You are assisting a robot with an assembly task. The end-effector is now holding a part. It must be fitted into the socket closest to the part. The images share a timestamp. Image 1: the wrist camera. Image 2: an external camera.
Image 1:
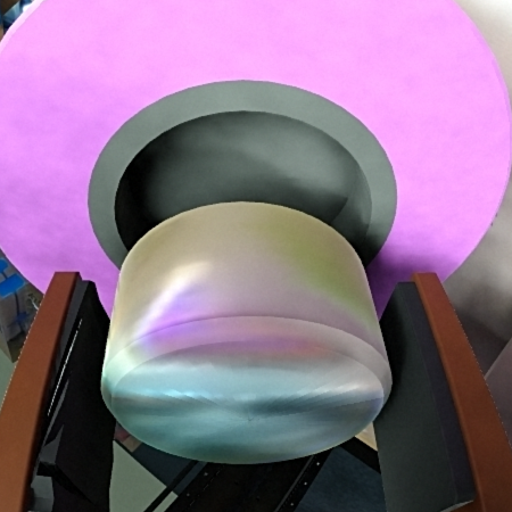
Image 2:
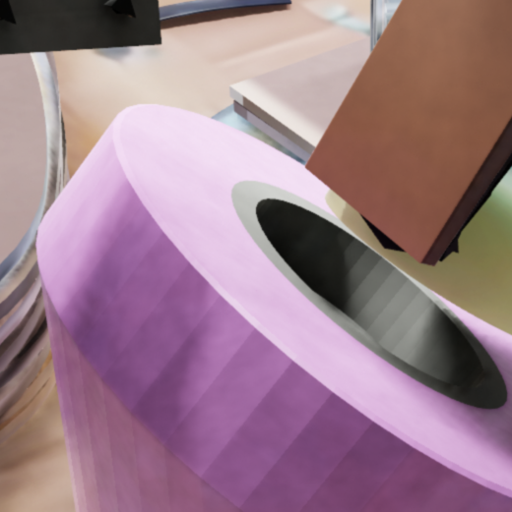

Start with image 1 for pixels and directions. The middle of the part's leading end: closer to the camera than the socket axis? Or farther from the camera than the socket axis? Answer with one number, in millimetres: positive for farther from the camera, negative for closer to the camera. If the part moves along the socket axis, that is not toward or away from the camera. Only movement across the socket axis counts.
8.7
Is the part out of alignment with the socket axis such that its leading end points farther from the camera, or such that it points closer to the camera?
farther
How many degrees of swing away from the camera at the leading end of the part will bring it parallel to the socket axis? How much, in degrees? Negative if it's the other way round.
-7
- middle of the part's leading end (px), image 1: (243, 308)
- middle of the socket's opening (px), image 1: (244, 227)
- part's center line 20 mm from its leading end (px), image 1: (246, 404)
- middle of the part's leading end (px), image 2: (446, 268)
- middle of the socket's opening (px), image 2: (371, 289)
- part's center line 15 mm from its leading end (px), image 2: (492, 195)
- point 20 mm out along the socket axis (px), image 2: (441, 202)
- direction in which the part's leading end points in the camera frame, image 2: [-0.52, 0.84, 0.15]
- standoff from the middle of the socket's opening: 12.3 mm
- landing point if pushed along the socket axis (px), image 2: (402, 322)
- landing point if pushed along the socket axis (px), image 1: (241, 257)
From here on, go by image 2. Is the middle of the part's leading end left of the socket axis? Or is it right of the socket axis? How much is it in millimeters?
right, 7.8 mm
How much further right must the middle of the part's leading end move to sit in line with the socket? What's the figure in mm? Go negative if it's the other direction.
-7.8
